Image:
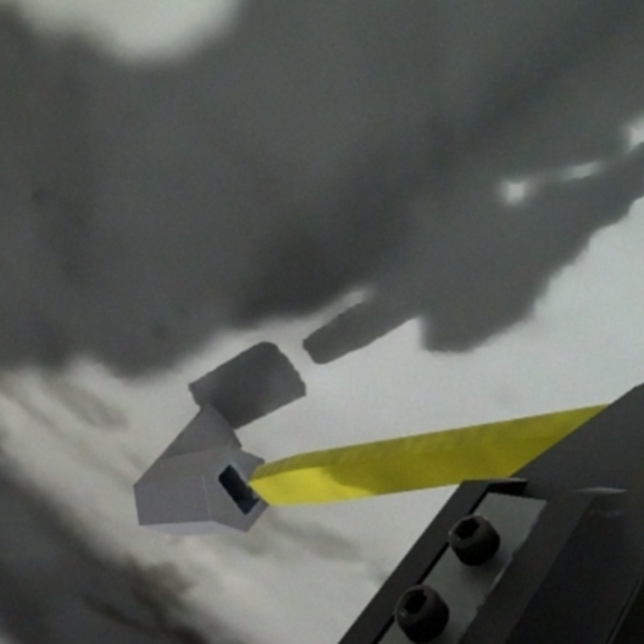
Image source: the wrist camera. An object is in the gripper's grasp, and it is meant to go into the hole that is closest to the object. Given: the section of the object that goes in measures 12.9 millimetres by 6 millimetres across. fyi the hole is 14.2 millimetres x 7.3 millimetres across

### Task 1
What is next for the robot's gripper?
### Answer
Turn the object 9° clockwise, as seen from its tail end. Then slide it straight in.
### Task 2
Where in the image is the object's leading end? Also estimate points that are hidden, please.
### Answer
(262, 485)
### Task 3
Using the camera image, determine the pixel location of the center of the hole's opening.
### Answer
(239, 488)
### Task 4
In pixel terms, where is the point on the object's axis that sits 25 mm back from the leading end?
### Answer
(323, 477)
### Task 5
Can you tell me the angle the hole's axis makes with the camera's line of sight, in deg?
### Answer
34
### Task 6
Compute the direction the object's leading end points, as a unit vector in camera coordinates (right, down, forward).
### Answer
[-0.67, 0.28, 0.69]
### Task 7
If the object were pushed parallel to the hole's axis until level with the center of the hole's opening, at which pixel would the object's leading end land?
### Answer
(239, 488)
